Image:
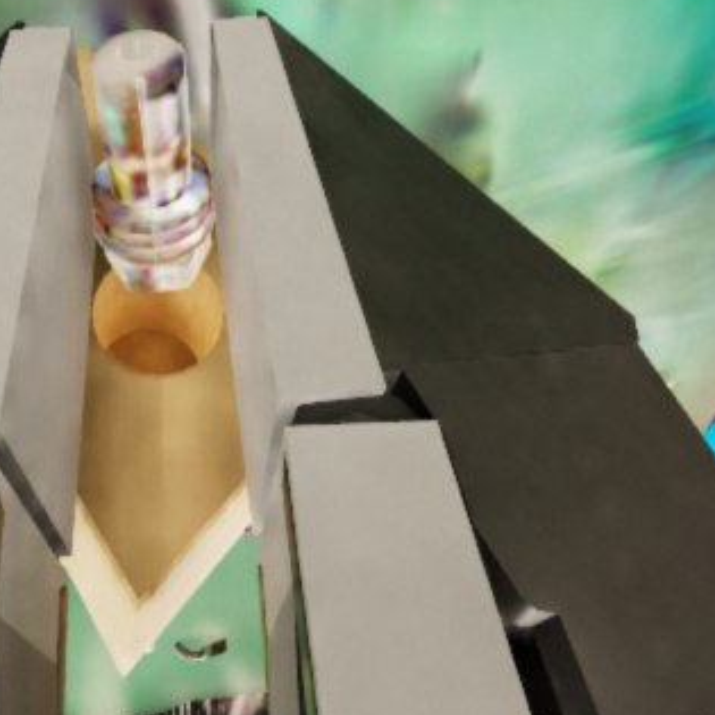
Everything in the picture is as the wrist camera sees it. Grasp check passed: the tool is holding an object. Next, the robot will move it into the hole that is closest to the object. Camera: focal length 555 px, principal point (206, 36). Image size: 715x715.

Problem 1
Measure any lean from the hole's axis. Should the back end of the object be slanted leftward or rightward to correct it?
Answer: It should be slanted rightward.
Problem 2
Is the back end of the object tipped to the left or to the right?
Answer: left
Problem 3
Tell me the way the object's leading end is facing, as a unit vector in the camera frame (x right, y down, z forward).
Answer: [0.03, 0.86, 0.50]
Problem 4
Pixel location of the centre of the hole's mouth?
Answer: (158, 307)
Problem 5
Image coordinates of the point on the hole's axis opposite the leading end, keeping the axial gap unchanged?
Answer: (161, 290)
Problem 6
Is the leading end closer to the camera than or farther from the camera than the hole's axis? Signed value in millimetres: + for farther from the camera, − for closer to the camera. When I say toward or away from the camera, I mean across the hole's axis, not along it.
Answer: 5.1
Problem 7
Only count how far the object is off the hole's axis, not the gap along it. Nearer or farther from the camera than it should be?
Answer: farther
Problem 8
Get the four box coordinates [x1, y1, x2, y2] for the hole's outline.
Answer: [92, 251, 222, 376]
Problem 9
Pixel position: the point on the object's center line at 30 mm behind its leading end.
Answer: (137, 58)
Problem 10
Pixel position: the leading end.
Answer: (159, 254)
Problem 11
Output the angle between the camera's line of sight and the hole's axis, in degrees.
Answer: 32°
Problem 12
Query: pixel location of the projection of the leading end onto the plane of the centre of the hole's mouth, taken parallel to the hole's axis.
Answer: (157, 270)
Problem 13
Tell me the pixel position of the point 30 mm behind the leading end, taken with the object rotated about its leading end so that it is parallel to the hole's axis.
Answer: (184, 65)
